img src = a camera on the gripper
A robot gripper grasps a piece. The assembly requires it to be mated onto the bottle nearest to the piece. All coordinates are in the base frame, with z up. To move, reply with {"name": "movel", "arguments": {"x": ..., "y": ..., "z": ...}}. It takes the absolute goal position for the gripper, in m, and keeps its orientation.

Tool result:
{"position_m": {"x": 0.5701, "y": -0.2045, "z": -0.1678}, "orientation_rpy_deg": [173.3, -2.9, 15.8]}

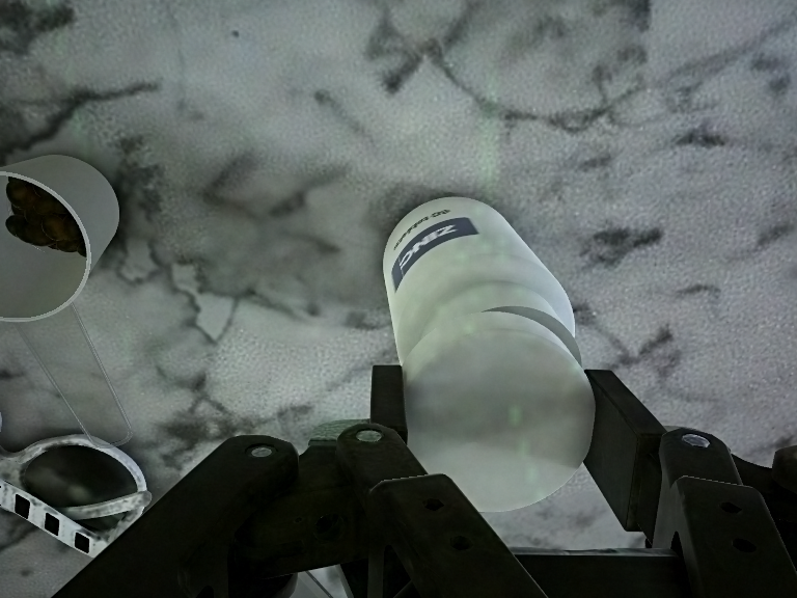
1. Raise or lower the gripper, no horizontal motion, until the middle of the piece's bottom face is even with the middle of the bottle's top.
{"name": "movel", "arguments": {"x": 0.5701, "y": -0.2045, "z": -0.1759}}
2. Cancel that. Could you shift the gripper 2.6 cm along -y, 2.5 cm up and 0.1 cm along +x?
{"name": "movel", "arguments": {"x": 0.5711, "y": -0.2305, "z": -0.1428}}
